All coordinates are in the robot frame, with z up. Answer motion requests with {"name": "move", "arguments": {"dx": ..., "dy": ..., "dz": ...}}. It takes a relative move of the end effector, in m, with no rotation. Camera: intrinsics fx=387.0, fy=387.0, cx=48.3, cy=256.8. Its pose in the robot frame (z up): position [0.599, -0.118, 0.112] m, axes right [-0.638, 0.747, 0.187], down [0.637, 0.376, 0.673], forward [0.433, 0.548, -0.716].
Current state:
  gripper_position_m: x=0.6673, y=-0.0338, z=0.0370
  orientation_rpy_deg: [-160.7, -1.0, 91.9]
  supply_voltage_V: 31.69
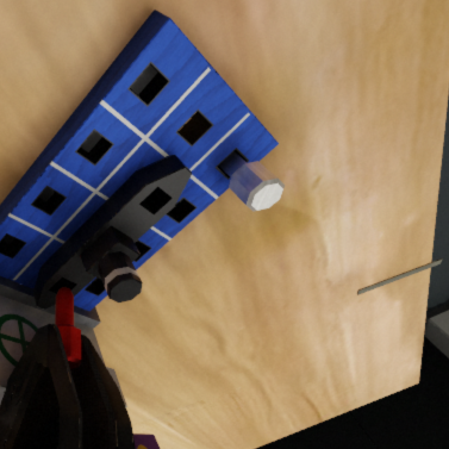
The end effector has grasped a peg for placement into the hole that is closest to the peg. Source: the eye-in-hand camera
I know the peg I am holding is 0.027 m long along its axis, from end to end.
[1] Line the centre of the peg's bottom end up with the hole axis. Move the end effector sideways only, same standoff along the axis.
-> {"name": "move", "arguments": {"dx": 0.0005, "dy": 0.0001, "dz": 0.0000}}
